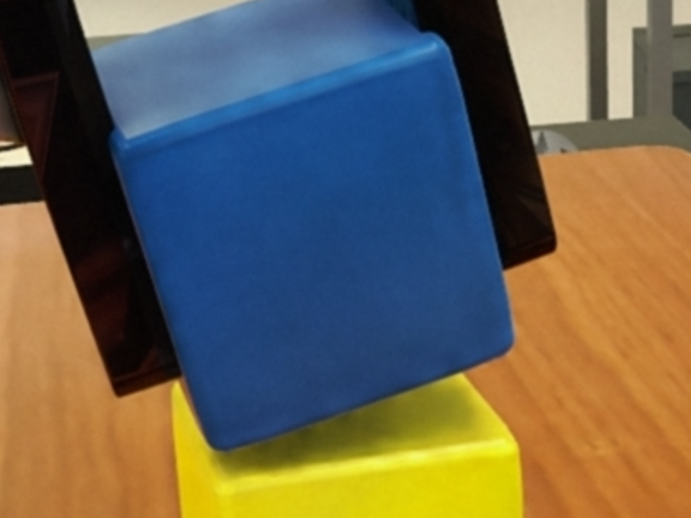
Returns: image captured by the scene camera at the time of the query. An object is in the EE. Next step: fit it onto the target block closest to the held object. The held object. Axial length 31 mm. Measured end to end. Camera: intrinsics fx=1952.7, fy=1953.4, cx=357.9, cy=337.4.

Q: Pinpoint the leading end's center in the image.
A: [331, 345]

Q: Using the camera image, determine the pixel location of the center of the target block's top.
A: [336, 403]

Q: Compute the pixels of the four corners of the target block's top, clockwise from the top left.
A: [167, 371], [440, 335], [524, 438], [212, 483]

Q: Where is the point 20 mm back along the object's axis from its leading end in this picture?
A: [279, 156]

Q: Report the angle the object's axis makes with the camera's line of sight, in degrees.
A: 64

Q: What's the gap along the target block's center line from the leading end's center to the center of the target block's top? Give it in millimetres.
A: 6.2 mm

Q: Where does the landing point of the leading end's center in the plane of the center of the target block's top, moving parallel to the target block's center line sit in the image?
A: [335, 405]

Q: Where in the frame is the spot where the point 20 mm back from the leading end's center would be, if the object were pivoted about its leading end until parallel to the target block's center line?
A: [318, 142]

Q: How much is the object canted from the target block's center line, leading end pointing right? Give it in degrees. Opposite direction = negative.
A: 11

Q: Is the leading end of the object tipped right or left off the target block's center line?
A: Right

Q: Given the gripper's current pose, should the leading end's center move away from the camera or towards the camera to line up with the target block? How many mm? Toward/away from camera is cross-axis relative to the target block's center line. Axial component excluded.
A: 0.5 mm away

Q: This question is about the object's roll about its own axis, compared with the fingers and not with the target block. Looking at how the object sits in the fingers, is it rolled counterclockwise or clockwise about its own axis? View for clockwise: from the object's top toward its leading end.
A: Counterclockwise

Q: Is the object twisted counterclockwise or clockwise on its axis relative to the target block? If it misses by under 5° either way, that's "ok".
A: ok

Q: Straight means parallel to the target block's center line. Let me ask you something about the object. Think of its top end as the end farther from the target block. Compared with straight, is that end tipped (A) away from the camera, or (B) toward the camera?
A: B

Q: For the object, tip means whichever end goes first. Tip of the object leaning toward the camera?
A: No

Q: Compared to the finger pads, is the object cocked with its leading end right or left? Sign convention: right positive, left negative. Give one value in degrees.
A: 0

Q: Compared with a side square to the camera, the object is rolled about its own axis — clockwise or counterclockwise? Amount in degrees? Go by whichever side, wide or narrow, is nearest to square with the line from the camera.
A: 8° counterclockwise

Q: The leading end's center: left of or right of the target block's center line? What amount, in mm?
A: 0.1 mm left

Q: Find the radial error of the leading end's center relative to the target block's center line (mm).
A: 0.5

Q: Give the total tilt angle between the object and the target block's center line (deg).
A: 12
